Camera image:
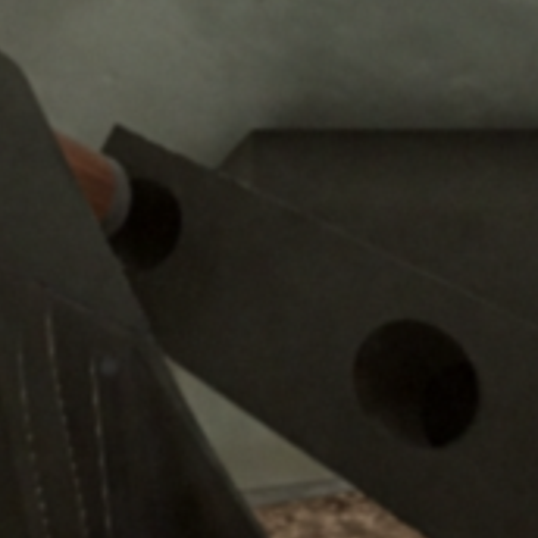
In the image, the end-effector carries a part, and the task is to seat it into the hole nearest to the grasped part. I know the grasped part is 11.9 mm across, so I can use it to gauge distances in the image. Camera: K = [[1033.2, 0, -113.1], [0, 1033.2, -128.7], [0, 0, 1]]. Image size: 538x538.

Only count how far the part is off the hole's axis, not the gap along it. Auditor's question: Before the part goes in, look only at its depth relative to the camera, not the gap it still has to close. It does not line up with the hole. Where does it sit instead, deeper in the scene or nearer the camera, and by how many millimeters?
Deeper in the scene, 4 mm

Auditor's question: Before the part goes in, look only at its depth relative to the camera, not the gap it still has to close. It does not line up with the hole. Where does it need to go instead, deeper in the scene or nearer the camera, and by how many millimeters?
Nearer the camera, 4 mm

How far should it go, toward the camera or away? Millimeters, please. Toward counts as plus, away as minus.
+4 mm
